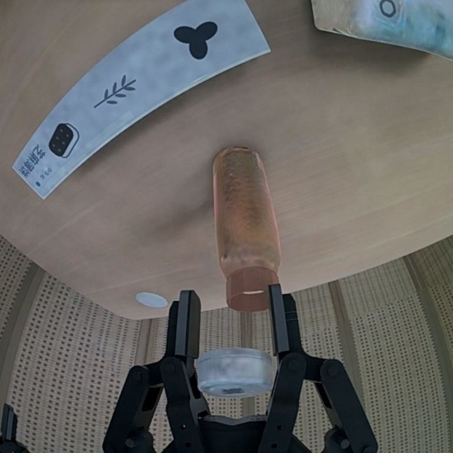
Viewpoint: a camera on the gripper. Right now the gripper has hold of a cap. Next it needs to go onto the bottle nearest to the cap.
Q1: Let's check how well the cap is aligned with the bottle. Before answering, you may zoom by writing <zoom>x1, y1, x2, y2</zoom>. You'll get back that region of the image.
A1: <zoom>140, 280, 310, 450</zoom>
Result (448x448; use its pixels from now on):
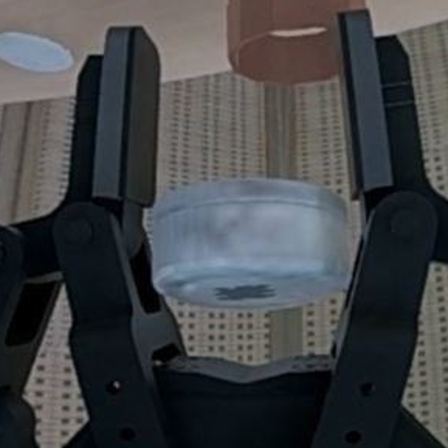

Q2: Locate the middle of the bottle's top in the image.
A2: (300, 58)

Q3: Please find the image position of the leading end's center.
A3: (249, 215)

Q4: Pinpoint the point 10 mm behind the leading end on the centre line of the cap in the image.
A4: (249, 259)

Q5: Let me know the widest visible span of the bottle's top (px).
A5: 145

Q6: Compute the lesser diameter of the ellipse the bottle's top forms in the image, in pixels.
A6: 59

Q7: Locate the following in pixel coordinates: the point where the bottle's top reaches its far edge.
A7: (299, 85)

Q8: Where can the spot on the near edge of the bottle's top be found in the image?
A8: (302, 25)

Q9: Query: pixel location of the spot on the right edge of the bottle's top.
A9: (373, 53)

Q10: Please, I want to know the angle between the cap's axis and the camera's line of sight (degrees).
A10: 69

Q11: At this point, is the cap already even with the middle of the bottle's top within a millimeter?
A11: No

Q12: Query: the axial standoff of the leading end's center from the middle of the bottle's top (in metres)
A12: 0.0381

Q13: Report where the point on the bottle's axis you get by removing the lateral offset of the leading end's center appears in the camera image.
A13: (309, 215)

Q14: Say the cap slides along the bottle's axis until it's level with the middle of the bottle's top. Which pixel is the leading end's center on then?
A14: (247, 56)

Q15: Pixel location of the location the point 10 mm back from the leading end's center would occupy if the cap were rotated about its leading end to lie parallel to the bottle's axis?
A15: (249, 260)

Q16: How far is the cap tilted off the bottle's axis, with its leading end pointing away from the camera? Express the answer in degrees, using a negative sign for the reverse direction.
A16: 11

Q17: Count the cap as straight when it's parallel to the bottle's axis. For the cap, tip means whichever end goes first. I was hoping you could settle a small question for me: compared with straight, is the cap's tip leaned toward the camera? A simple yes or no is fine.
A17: No

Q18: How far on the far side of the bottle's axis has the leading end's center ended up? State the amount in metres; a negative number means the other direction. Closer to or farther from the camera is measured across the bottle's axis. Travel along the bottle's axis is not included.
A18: -0.0026

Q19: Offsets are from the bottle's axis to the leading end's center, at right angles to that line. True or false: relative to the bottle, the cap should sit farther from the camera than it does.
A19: True

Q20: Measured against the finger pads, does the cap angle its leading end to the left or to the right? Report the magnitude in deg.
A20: 1° left

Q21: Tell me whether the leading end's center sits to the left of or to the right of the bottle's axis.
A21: Left

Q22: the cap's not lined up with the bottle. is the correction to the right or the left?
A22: to the right

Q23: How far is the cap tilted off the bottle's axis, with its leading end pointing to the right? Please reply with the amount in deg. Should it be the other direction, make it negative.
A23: -1

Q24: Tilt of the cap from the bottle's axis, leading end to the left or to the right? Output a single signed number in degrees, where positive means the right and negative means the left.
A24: -1

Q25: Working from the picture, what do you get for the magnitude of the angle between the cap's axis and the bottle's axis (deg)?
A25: 11
